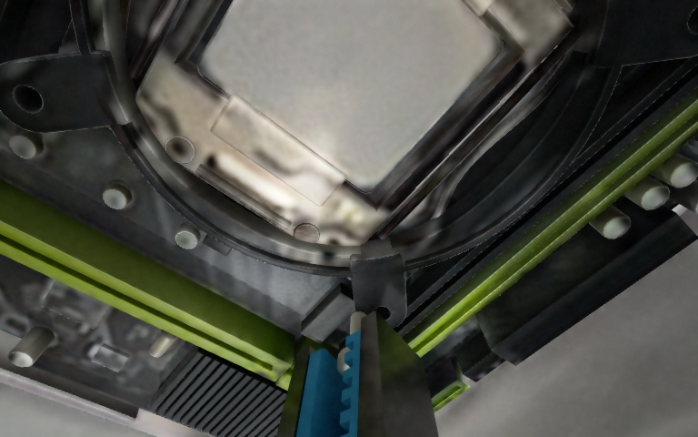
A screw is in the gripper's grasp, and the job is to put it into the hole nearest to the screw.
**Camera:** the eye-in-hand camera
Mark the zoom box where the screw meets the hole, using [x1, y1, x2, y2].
[300, 260, 400, 360]
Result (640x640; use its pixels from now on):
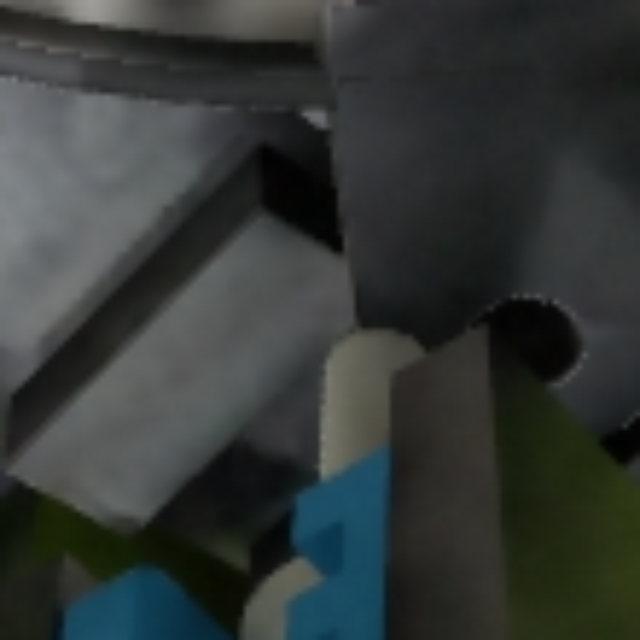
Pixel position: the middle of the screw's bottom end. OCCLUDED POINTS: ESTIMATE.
(379, 363)
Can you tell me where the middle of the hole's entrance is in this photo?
(523, 346)
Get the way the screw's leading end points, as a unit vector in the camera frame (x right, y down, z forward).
[0.04, -0.49, 0.87]
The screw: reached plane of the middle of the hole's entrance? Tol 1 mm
yes
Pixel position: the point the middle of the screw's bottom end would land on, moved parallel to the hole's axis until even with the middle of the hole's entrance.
(378, 354)
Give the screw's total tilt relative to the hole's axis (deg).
5 degrees
